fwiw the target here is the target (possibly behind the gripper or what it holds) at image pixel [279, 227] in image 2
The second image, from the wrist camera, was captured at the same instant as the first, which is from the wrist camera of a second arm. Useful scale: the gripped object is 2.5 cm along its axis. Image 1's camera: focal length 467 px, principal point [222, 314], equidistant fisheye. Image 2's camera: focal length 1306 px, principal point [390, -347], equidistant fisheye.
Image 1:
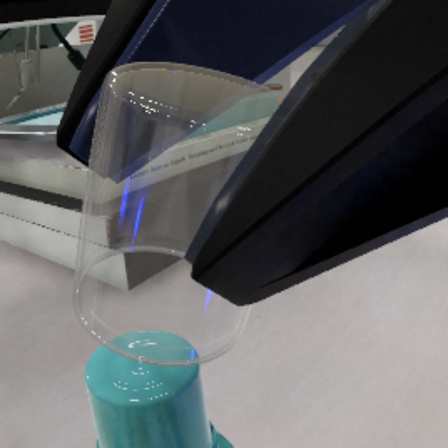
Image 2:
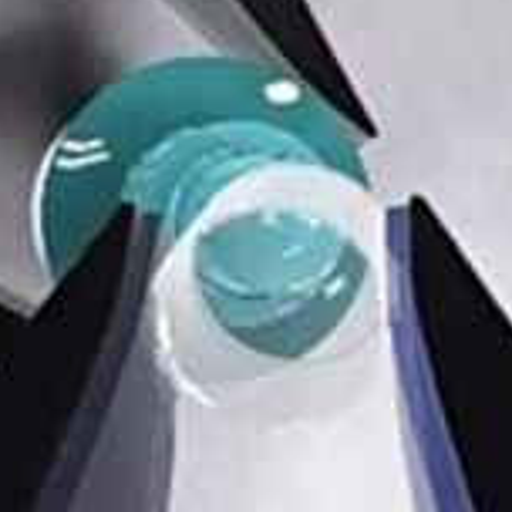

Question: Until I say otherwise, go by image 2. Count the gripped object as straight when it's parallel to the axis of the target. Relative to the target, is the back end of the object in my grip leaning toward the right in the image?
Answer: No

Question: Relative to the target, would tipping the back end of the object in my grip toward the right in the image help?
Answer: Yes

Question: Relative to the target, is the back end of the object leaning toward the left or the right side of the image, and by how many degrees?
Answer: Toward the left side, 16 degrees

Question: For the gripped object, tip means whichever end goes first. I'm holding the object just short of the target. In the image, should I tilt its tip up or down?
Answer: Down

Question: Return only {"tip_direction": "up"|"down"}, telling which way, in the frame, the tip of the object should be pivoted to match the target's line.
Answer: {"tip_direction": "down"}

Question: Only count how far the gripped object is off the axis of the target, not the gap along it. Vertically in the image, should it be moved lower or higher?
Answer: Higher

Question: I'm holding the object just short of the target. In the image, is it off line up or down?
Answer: down

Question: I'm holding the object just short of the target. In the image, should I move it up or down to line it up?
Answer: up
